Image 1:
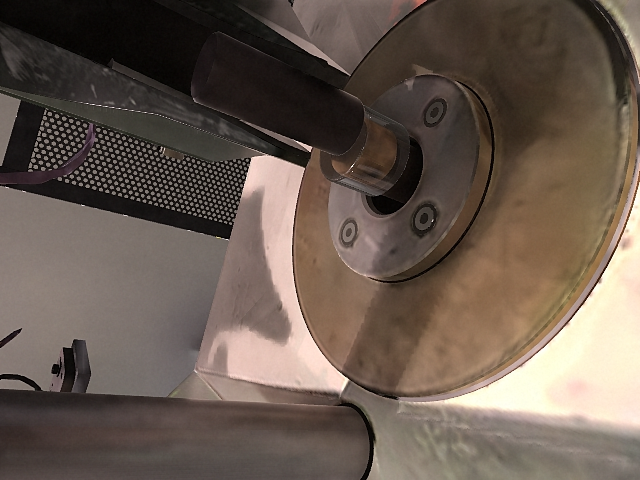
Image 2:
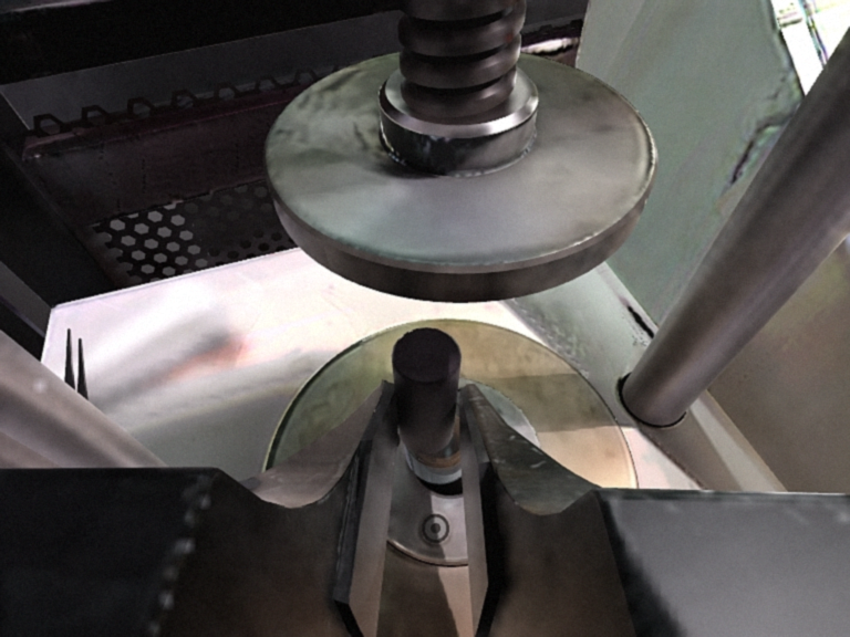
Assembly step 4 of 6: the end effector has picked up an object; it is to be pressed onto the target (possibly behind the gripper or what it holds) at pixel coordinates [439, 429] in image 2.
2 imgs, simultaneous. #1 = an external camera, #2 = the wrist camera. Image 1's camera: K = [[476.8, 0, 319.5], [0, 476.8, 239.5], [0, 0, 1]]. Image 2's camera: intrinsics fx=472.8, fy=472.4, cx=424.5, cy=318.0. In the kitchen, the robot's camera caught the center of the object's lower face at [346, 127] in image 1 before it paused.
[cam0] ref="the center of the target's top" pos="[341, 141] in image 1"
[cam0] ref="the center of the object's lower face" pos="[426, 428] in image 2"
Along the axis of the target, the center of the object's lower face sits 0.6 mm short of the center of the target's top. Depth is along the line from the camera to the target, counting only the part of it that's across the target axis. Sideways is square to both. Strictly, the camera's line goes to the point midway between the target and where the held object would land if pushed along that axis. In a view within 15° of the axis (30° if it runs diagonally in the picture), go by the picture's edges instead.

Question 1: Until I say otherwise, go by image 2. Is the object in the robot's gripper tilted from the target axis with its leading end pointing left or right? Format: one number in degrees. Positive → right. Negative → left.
-1
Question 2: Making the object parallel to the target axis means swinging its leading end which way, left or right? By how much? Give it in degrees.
1° right
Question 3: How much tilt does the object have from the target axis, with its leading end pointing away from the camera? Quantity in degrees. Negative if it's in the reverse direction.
0
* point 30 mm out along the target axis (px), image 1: [253, 102]
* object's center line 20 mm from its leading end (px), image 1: [289, 102]
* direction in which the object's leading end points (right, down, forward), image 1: [0.82, 0.21, 0.53]
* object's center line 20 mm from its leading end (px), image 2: [426, 400]
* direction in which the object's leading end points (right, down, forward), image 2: [0.00, 0.61, 0.79]
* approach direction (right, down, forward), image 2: [0.02, 0.61, 0.79]
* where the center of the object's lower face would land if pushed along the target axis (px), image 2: [426, 429]
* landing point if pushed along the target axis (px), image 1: [347, 127]
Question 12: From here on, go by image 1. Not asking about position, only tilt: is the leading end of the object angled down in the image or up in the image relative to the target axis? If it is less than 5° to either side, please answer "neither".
neither
